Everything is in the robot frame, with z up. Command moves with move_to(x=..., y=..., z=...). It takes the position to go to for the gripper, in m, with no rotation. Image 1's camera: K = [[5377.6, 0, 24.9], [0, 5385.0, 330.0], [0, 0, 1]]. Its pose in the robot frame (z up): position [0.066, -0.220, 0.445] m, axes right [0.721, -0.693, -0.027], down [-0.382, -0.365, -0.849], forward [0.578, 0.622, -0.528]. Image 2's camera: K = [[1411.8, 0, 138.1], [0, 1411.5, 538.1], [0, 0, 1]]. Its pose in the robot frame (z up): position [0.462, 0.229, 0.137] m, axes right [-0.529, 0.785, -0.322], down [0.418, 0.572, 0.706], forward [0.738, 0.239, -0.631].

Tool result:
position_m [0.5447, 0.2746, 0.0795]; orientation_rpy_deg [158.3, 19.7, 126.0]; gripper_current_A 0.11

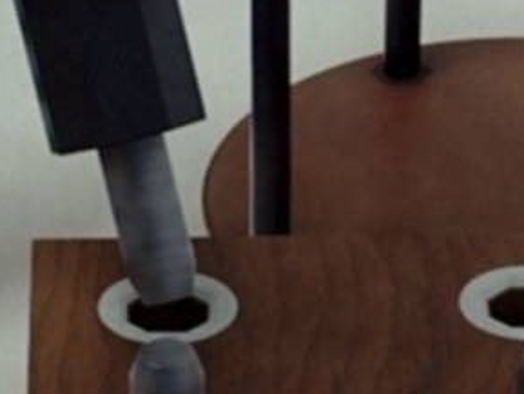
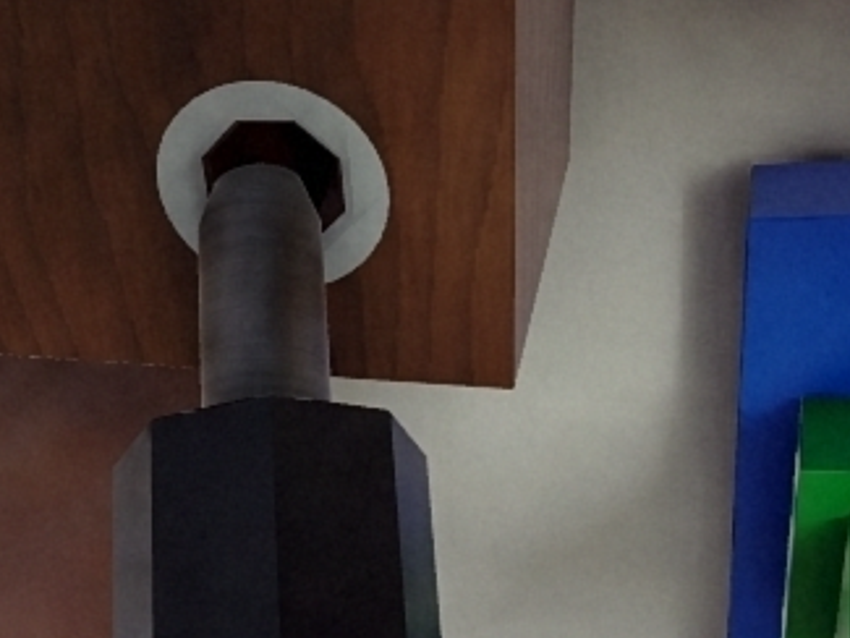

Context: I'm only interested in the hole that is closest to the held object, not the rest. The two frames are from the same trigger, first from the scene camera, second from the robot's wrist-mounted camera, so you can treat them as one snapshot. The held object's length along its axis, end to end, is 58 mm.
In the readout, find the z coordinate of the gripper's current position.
0.0795 m
